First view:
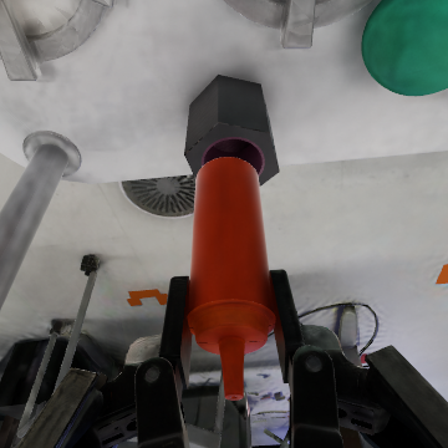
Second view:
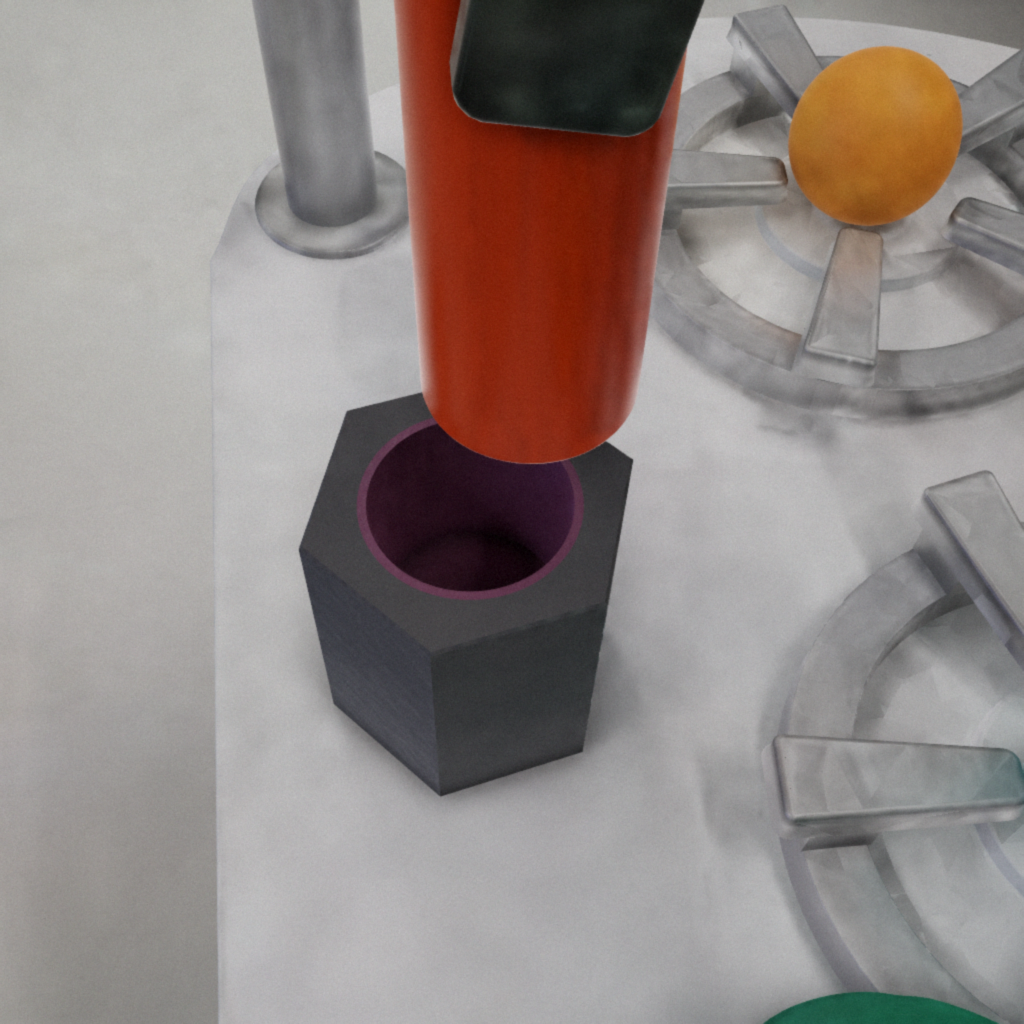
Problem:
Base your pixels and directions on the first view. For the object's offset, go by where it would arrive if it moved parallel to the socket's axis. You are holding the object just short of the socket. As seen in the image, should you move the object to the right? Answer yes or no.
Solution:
Yes
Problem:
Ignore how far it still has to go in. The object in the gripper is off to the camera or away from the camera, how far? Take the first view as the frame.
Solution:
To the camera, 9.9 mm.
